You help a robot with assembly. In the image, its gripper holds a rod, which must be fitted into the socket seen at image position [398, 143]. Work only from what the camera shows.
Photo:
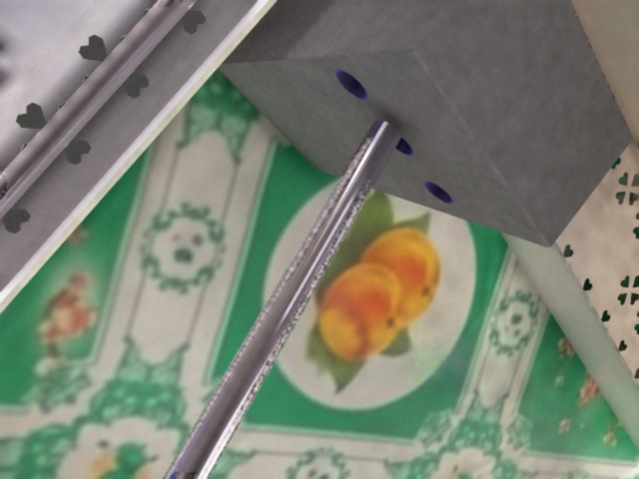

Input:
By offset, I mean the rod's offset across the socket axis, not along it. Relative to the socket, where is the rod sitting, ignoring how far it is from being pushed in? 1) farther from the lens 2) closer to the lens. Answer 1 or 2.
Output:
2
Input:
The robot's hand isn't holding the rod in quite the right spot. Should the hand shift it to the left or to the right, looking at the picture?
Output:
It should shift it to the right.
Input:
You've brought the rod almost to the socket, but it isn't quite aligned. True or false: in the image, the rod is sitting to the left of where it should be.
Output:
True
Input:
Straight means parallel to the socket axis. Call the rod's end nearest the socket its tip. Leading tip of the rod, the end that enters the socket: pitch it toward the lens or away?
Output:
Toward the lens
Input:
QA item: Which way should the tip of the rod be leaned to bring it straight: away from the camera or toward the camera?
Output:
The tip should be leaned 13° toward the camera.
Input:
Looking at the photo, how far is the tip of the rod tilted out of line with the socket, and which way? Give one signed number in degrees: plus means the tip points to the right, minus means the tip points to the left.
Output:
-8°
